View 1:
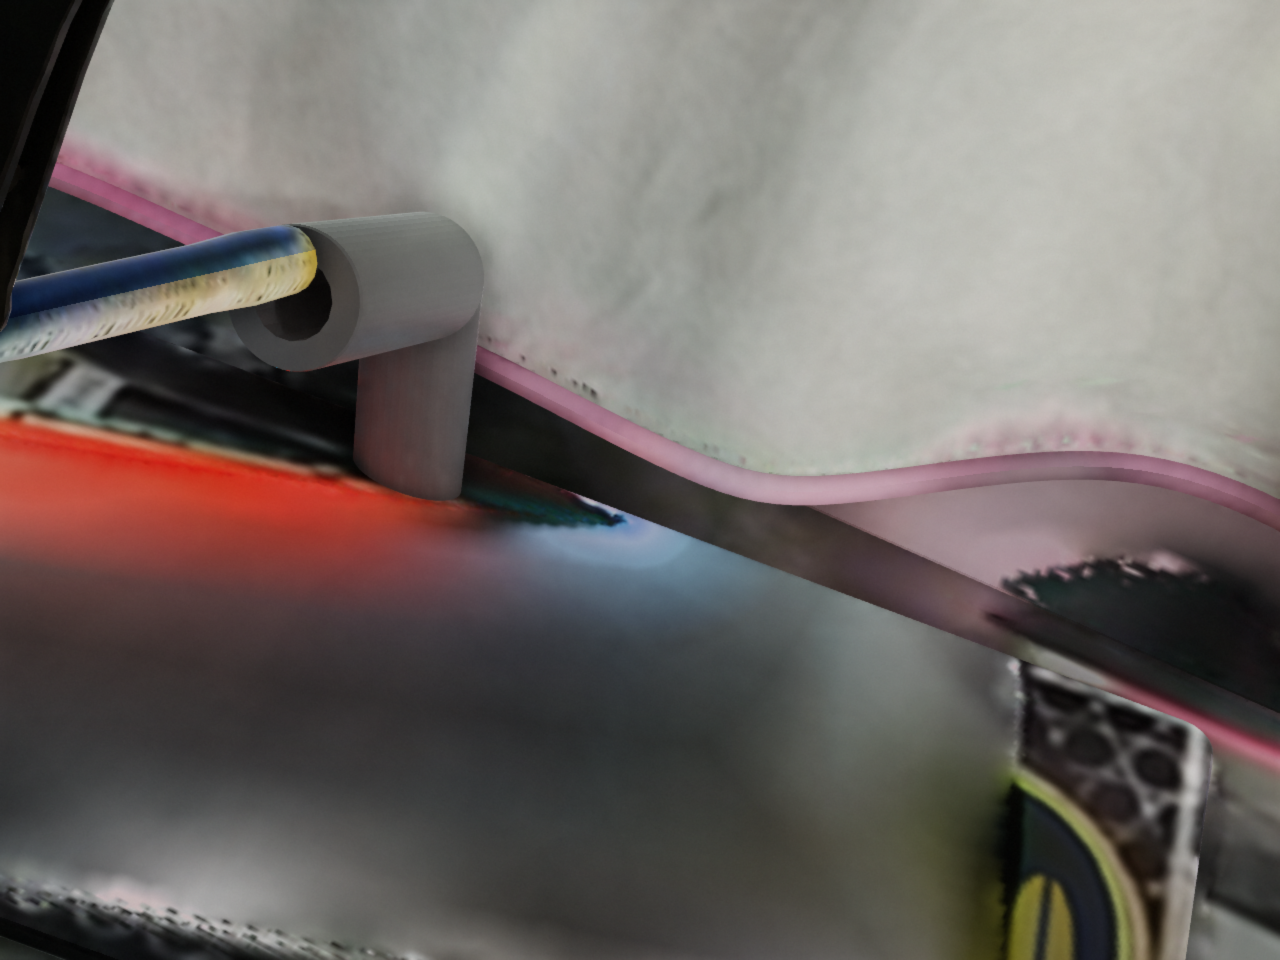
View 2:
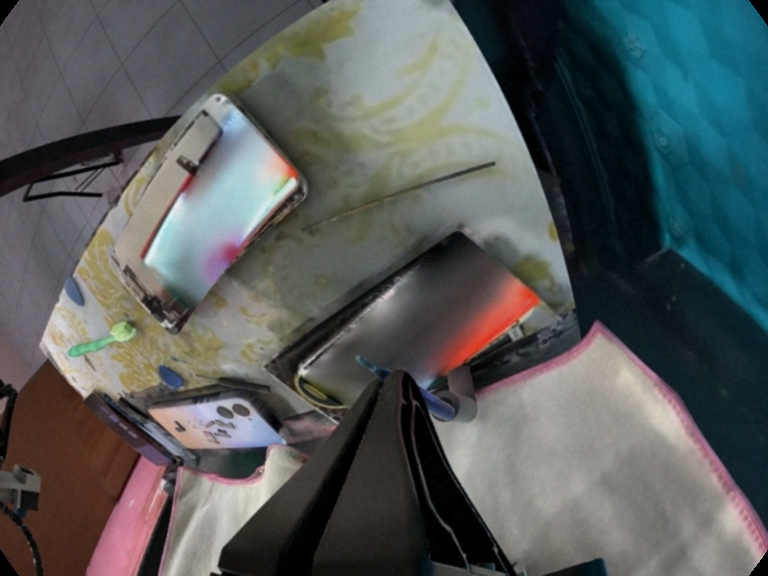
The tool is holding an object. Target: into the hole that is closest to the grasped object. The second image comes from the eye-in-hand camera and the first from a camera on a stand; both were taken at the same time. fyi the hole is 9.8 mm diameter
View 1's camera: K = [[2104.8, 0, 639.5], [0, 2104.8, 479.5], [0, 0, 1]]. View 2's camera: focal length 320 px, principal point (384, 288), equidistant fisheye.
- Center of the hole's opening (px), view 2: (444, 406)
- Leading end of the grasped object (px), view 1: (287, 259)
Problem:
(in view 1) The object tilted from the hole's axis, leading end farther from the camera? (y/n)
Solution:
No
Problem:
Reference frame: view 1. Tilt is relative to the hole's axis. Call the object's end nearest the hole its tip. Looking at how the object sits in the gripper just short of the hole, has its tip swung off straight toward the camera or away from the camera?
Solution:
Its tip has swung 6° toward the camera.
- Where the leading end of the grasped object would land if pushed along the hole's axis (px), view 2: (448, 413)
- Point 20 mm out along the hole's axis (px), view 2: (429, 403)
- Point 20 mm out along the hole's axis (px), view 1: (210, 312)
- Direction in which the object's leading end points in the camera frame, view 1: [0.38, -0.21, 0.90]
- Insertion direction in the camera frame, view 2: [0.50, 0.40, 0.77]
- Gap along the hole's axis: 2 mm
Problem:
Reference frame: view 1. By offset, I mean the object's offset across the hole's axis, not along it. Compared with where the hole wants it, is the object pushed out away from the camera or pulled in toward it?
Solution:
Pulled in
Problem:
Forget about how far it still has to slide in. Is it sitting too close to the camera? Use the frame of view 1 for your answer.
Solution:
Yes
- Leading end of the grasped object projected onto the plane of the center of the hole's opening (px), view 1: (293, 258)
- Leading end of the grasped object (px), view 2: (447, 412)
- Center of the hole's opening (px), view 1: (292, 298)
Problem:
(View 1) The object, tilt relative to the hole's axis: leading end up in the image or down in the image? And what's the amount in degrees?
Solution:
Up, 3°
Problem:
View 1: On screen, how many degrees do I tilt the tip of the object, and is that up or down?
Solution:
3°, down
